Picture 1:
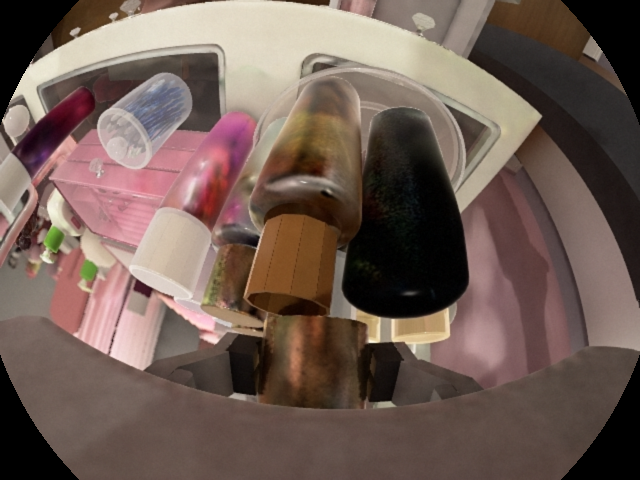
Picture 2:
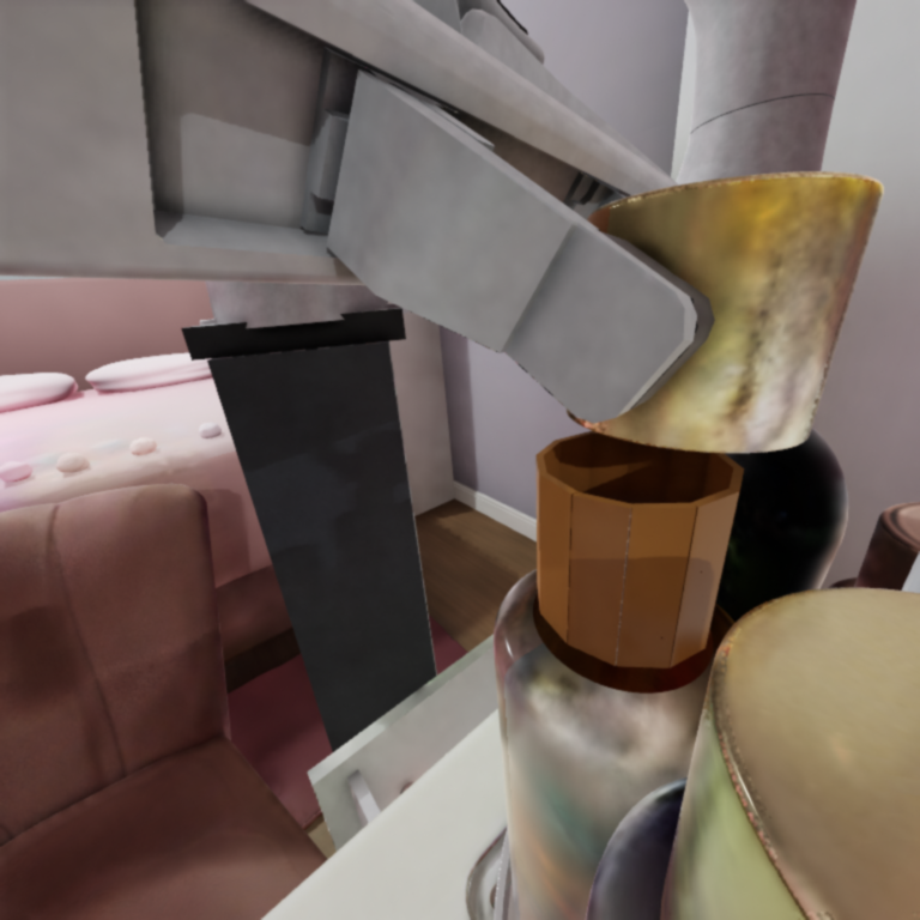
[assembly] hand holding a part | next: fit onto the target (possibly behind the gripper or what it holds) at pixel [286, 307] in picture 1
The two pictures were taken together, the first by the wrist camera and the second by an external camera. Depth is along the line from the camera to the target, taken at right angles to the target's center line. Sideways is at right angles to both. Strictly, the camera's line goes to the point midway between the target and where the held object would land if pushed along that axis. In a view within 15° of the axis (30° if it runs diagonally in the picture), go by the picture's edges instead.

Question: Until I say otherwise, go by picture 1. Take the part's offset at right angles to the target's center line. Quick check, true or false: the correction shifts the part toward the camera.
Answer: True
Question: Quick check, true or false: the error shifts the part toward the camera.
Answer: False
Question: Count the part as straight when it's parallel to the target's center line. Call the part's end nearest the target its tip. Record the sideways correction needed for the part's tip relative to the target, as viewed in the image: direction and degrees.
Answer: Right, 3°
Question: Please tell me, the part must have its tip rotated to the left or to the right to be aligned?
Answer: To the right.
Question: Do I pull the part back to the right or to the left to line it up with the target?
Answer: left
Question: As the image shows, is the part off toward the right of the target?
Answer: Yes
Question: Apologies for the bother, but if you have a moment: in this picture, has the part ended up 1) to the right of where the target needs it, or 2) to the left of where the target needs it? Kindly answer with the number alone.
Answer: 1
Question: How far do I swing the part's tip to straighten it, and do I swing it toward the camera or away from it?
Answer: 2°, away from the camera
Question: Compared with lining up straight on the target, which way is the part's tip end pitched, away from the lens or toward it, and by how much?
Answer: Toward the lens, 2°
